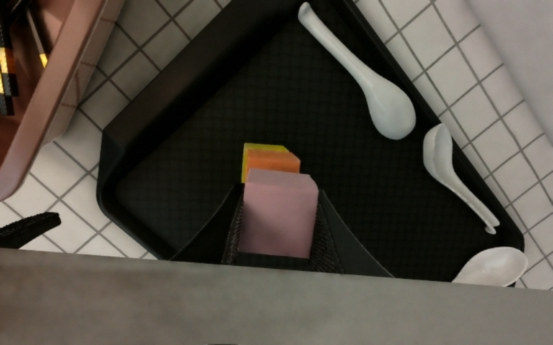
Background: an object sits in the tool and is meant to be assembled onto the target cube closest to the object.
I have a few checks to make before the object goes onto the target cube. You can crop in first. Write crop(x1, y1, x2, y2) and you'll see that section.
crop(220, 100, 340, 220)
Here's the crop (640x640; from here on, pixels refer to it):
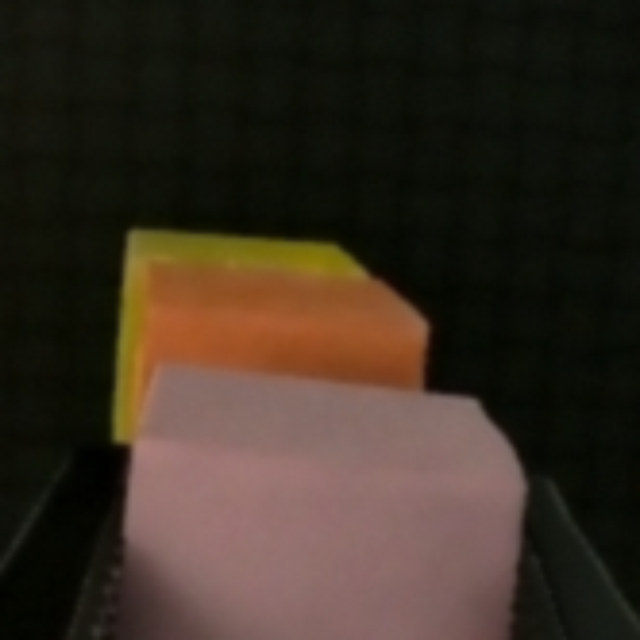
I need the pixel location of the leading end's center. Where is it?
[297, 531]
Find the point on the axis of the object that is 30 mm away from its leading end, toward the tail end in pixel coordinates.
[309, 633]
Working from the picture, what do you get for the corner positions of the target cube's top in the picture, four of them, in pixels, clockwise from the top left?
[145, 300], [432, 321], [402, 591], [125, 577]
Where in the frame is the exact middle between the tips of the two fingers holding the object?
[308, 517]
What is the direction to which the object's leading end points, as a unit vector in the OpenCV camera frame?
[-0.04, -0.20, 0.98]
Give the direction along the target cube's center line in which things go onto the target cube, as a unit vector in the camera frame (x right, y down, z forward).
[-0.10, -0.22, 0.97]
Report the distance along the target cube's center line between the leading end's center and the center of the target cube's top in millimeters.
23 mm
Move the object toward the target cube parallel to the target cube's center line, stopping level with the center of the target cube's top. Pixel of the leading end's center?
[279, 472]
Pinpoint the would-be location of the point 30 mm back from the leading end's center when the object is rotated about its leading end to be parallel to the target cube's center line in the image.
[330, 639]
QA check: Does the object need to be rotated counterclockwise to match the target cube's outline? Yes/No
Yes
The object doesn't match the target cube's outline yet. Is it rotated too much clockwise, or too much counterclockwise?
It's rotated too much clockwise.
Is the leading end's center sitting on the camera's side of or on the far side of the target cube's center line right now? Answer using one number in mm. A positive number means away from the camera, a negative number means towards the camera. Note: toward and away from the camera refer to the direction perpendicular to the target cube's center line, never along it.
3
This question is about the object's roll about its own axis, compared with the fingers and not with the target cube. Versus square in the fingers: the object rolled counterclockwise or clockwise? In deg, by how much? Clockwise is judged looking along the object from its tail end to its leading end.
clockwise, 1°
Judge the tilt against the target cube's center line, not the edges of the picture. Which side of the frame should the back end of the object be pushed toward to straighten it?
Right
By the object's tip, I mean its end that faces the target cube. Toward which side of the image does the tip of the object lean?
Right
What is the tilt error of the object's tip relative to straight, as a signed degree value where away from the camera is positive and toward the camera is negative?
+2°
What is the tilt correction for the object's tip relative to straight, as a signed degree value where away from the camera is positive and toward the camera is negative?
-2°
